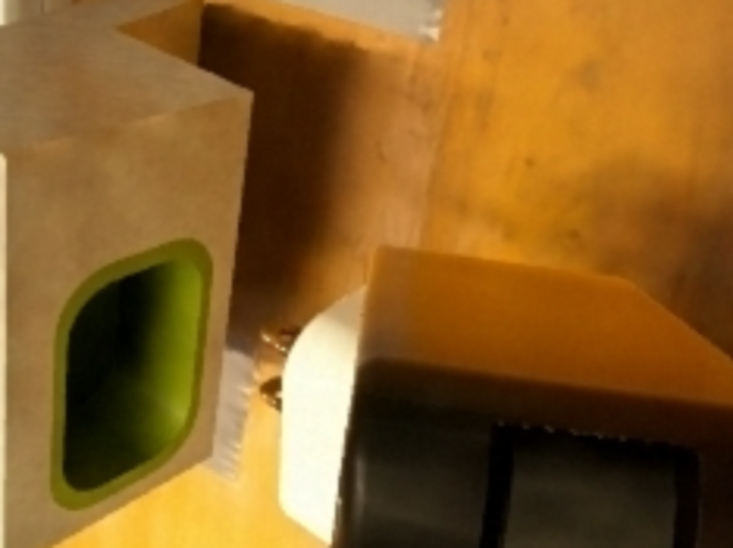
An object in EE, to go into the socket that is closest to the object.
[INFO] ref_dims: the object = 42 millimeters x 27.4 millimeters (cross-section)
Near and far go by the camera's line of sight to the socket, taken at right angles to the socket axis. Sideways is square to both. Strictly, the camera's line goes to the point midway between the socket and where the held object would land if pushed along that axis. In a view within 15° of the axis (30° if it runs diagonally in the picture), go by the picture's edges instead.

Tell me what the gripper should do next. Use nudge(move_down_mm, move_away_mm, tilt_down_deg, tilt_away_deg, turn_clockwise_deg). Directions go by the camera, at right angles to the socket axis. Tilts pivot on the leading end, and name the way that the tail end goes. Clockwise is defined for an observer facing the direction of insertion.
nudge(16.0, 9.8, 0, 0, 8)
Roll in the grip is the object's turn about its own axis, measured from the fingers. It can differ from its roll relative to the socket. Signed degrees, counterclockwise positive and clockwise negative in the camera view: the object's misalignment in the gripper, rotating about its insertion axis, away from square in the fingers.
9°
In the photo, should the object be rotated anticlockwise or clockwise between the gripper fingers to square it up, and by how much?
It should be rotated 9° clockwise between the fingers.
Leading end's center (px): (266, 355)
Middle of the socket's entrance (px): (134, 376)
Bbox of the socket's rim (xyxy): [63, 259, 201, 489]
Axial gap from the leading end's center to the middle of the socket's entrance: 28 mm
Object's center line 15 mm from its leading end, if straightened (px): (332, 395)
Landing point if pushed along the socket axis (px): (156, 287)
